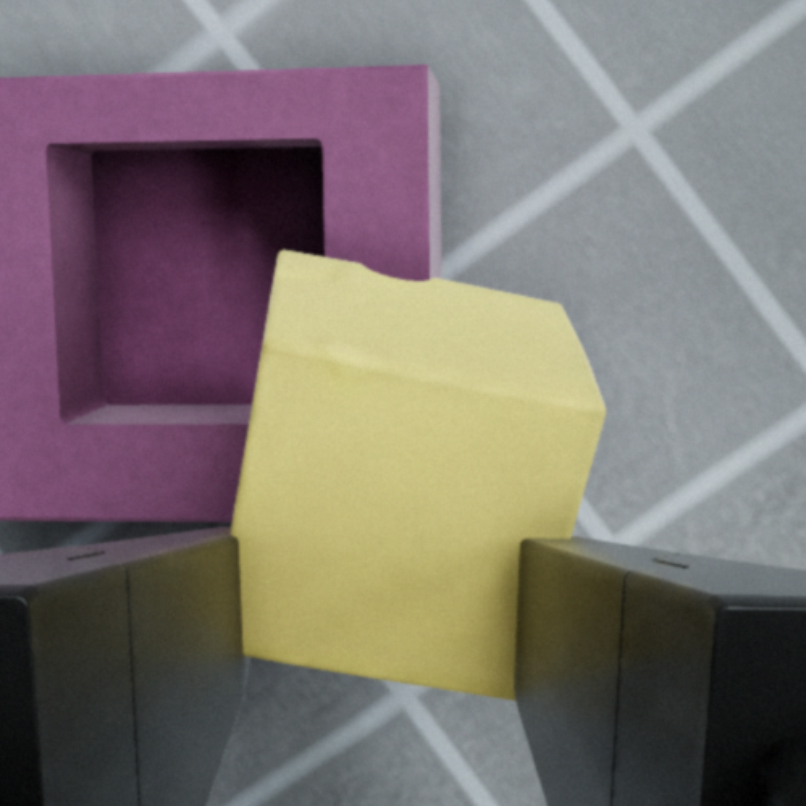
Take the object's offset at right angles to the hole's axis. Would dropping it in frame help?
No
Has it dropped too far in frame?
Yes
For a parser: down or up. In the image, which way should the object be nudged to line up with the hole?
up
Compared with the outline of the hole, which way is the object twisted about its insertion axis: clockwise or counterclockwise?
It's twisted clockwise.
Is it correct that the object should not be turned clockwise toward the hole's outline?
Yes
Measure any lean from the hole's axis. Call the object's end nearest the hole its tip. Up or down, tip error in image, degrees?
Up 16°
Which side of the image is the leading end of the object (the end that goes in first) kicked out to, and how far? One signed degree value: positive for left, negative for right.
7°
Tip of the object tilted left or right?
Left
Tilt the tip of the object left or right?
Right
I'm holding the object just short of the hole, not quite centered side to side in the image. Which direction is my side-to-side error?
Rightward.
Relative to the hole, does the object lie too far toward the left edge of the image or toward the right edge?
It lies too far toward the right edge.
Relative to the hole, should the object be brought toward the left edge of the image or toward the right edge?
It should be brought toward the left edge.
